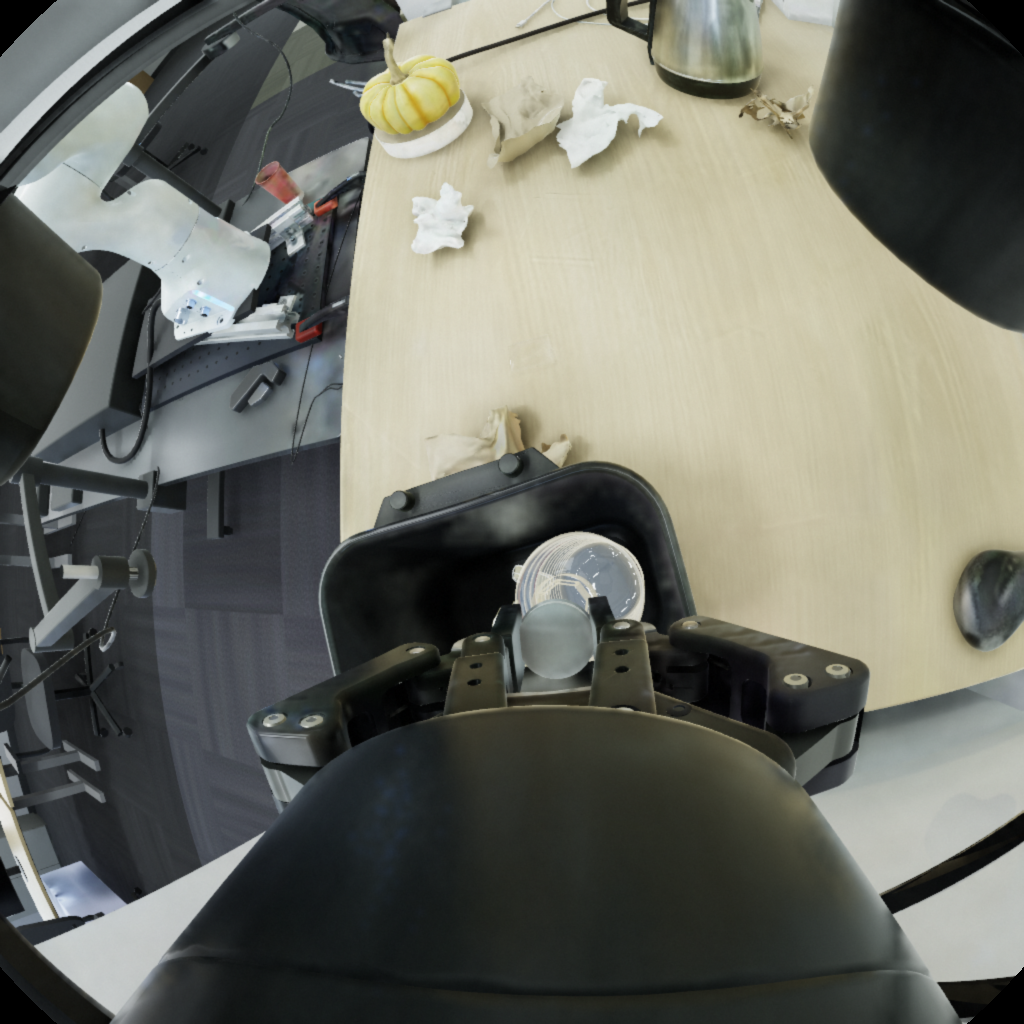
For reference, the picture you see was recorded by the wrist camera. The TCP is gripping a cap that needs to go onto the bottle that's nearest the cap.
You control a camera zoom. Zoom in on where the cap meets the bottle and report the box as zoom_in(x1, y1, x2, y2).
zoom_in(530, 530, 730, 730)
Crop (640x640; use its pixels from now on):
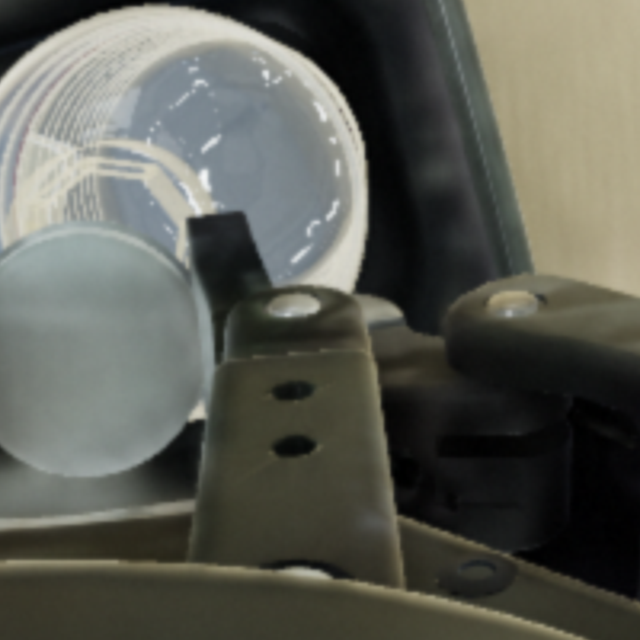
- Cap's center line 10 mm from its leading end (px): (83, 355)

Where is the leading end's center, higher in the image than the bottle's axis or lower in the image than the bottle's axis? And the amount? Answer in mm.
10 mm lower

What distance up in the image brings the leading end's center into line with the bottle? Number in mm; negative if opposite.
10

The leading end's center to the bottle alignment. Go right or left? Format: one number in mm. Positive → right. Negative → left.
0
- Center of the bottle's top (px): (103, 248)

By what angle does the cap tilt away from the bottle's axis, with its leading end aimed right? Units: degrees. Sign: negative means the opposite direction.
-9

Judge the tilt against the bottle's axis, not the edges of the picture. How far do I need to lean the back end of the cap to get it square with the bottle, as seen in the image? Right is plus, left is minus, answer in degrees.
-9°
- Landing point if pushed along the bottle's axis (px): (100, 331)

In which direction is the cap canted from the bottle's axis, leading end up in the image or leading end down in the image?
Down

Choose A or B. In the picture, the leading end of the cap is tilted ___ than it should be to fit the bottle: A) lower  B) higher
A
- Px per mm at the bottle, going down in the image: 8.2
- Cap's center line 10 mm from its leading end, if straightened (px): (69, 359)
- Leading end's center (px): (86, 344)
